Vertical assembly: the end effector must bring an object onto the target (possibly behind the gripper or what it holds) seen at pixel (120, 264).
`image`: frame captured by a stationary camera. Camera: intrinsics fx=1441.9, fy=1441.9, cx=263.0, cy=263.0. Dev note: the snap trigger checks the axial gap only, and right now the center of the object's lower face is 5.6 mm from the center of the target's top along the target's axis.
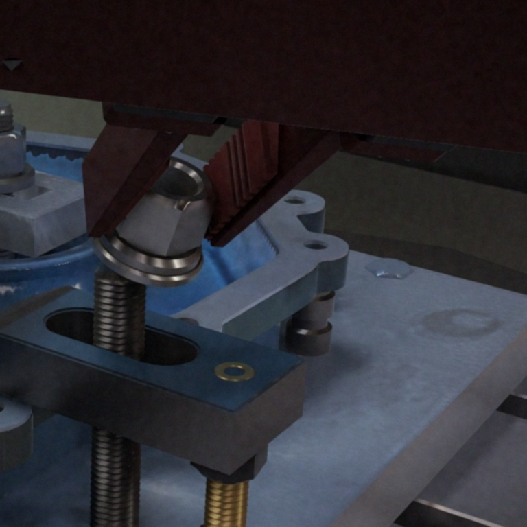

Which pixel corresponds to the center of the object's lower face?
[146, 251]

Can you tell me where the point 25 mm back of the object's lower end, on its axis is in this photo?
[172, 177]

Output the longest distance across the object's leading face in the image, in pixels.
116 px

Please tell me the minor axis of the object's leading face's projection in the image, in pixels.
63 px

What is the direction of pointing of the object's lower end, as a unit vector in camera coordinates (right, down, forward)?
[-0.32, 0.79, 0.52]

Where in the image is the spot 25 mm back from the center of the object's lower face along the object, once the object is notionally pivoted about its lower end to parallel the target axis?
[148, 165]

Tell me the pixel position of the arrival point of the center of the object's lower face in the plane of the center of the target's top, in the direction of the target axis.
[145, 269]

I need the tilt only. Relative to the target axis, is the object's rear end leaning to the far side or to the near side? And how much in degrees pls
Near side, 12°

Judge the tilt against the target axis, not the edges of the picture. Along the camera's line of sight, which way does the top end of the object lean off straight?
Toward the camera

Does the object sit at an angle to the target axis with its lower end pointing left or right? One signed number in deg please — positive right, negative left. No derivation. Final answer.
-15

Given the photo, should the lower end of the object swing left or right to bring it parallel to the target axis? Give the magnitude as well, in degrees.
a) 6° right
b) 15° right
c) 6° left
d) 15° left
b

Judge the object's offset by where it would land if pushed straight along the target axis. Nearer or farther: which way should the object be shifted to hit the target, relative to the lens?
Farther

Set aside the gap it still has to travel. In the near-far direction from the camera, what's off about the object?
It's too near the camera.

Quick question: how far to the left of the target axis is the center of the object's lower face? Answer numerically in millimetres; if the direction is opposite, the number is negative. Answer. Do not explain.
-7.0

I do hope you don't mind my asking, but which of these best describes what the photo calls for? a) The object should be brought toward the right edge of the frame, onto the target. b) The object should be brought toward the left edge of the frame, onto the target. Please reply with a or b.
b
